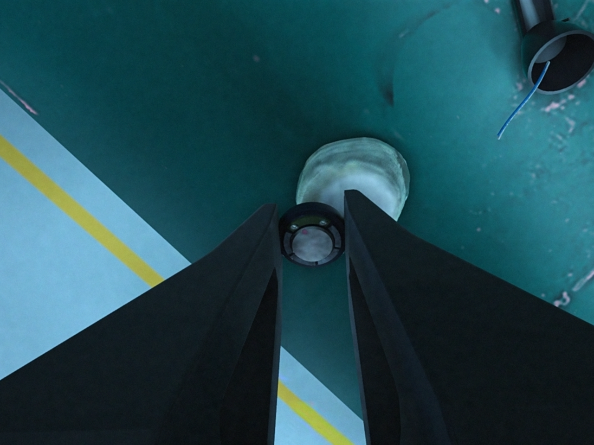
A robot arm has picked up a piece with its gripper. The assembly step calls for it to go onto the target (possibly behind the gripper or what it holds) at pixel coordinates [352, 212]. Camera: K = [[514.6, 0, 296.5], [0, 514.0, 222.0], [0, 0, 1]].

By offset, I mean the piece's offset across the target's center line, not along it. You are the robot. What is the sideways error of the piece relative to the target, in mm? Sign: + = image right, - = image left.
-9.3 mm
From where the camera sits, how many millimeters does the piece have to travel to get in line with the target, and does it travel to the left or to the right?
9.3 mm, to the right
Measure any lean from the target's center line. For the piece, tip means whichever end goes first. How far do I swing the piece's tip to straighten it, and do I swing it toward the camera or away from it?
3.2°, away from the camera
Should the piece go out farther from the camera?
No
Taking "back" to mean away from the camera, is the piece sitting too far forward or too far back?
too far back
